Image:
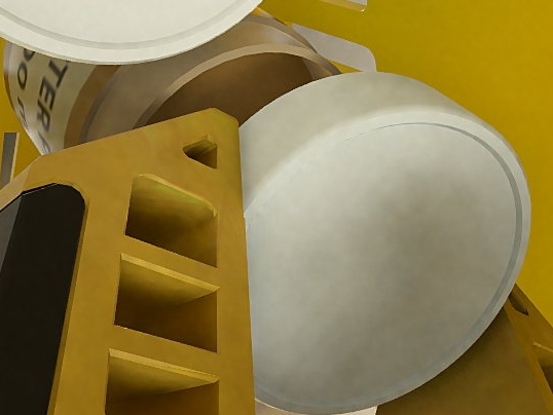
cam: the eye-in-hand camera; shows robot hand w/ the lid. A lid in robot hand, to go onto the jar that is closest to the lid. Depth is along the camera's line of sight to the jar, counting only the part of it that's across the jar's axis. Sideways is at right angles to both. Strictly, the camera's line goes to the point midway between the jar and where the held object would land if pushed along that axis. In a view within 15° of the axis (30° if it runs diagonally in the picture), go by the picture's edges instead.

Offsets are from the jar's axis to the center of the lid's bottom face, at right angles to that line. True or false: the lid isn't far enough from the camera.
False

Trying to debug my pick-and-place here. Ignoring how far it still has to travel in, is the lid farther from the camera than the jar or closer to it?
Farther

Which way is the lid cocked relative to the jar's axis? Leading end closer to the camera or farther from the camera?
farther
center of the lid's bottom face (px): [344, 227]
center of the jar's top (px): [249, 179]
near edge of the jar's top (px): [155, 96]
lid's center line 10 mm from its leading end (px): [370, 259]
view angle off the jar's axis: 43°
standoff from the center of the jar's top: 14.7 mm
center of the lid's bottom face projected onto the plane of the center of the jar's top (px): [296, 184]
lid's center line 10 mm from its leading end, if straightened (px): [382, 260]
